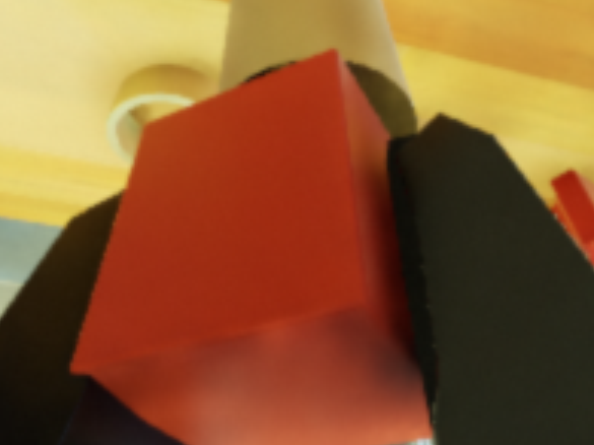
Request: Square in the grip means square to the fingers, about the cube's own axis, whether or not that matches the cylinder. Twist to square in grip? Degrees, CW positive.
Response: +10°
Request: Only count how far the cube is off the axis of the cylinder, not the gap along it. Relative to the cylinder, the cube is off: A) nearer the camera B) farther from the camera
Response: B
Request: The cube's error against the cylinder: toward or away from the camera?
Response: Away
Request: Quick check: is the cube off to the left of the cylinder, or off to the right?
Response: It's off to the left.
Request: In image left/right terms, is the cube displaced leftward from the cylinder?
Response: Yes
